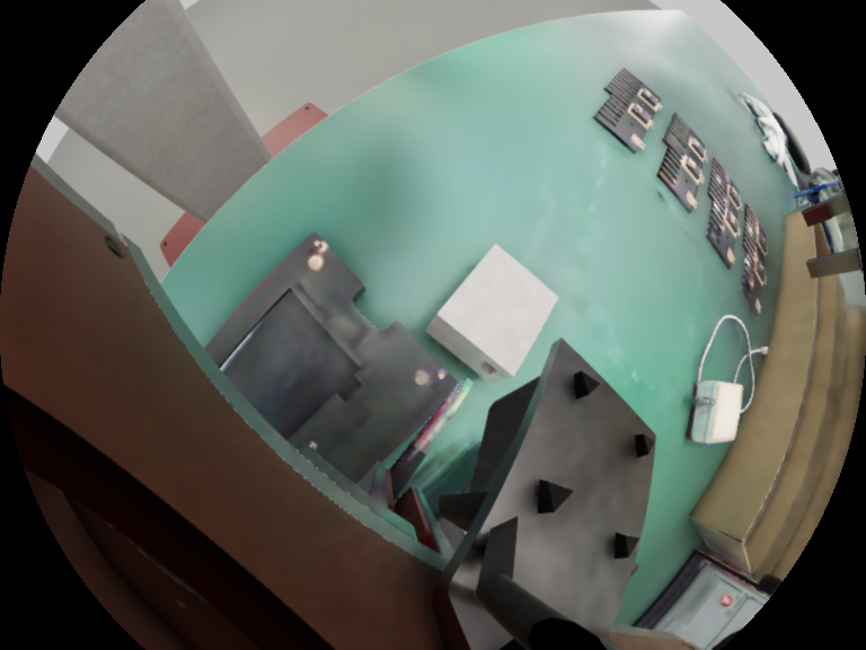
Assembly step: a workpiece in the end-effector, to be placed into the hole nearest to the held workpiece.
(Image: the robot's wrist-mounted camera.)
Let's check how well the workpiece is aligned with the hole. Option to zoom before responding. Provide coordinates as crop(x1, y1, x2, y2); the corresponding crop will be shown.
crop(410, 310, 530, 430)
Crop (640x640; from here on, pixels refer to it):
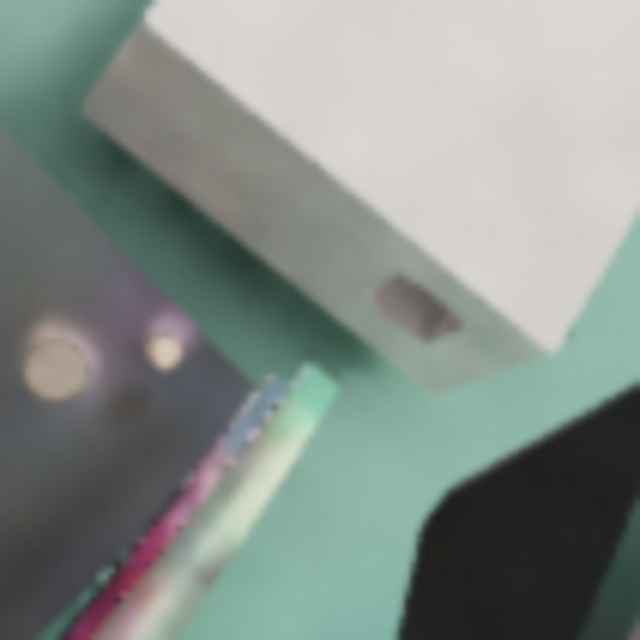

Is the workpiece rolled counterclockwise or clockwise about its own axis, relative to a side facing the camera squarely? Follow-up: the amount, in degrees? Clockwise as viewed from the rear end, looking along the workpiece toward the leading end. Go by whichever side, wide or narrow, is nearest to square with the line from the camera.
Unclear from this view: probably between 30° clockwise and 1° clockwise. I'd look again from closer, or from another side.

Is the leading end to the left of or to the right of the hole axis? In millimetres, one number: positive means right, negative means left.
-4

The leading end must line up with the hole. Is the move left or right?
right

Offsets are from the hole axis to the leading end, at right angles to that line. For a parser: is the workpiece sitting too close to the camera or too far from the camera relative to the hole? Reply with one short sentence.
It is too close to the camera.

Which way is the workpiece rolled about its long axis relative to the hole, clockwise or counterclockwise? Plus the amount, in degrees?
Hard to tell from this view: probably between 21° clockwise and 8° counterclockwise. I'd look again from closer, or from another side.
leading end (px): [303, 380]
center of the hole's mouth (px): [413, 309]
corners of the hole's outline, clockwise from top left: [360, 294], [403, 271], [469, 325], [423, 345]
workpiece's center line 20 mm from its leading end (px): [168, 573]
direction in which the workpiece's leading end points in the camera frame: [0.57, -0.70, 0.42]
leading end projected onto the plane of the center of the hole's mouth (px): [379, 270]
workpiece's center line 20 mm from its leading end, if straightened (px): [166, 572]
